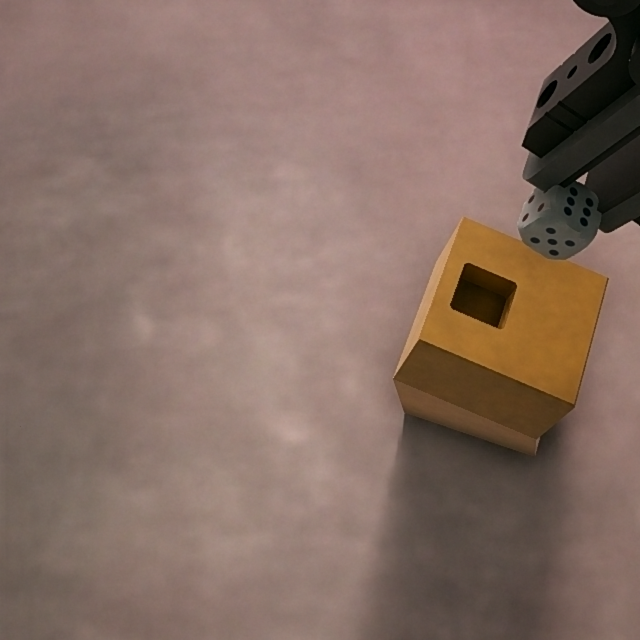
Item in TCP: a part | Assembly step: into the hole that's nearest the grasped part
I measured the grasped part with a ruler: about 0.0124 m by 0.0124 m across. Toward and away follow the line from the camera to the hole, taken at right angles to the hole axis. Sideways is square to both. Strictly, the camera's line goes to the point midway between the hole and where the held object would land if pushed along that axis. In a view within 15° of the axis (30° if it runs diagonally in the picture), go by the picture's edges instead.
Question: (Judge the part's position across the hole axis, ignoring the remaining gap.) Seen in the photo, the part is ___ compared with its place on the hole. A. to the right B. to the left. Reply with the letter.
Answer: A
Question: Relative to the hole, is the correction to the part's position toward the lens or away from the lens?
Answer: Toward the lens
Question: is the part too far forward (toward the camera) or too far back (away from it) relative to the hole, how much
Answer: too far back, 5.6 mm
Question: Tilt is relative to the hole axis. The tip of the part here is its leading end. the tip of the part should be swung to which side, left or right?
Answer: right
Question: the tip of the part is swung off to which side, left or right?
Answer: left
